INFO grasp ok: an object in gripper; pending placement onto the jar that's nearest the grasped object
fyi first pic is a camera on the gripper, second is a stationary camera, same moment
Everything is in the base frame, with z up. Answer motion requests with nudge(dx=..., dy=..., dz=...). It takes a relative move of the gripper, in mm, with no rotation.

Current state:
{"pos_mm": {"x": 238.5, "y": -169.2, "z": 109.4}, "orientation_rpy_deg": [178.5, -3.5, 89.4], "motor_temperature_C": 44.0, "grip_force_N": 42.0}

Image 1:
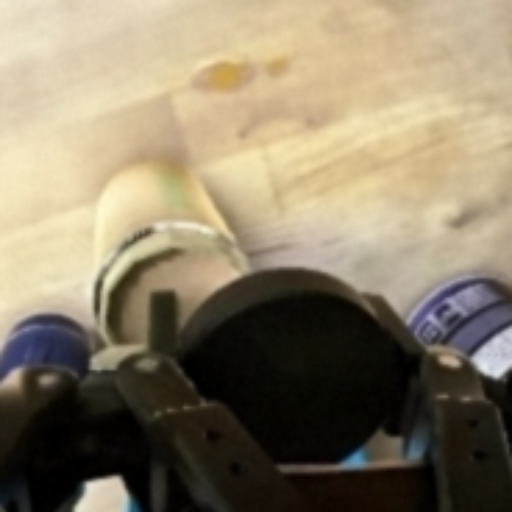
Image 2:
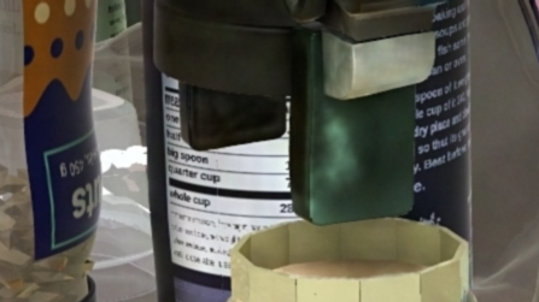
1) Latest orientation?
[178.5, -3.5, 89.4]
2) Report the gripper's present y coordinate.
-169.2
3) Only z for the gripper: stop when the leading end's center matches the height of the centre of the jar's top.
nudge(dx=0.0, dy=0.0, dz=-31.5)
